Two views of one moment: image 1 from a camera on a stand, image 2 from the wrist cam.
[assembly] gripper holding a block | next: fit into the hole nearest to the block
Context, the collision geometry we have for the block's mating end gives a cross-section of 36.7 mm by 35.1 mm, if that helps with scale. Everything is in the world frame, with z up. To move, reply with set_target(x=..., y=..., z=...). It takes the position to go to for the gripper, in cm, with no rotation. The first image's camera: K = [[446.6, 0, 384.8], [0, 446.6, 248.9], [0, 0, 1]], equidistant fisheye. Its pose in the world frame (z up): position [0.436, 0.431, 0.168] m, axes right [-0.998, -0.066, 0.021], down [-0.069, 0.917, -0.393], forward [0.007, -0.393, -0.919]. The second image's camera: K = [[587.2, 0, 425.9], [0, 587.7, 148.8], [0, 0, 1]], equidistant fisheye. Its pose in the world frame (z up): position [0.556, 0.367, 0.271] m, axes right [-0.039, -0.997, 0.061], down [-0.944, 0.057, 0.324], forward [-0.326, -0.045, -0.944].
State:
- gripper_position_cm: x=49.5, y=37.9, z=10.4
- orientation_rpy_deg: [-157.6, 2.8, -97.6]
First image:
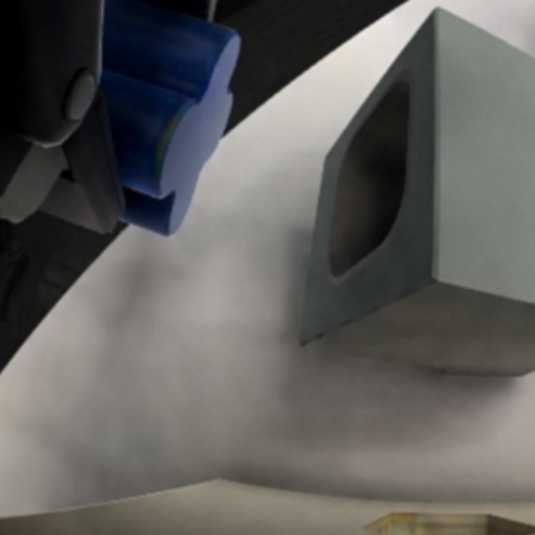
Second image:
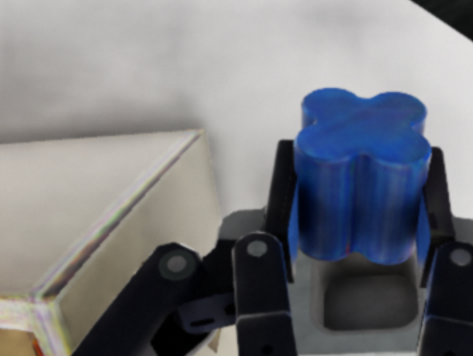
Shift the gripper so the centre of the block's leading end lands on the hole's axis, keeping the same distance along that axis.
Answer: set_target(x=49.4, y=37.9, z=10.6)
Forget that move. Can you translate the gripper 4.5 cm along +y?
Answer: set_target(x=49.5, y=42.4, z=10.4)
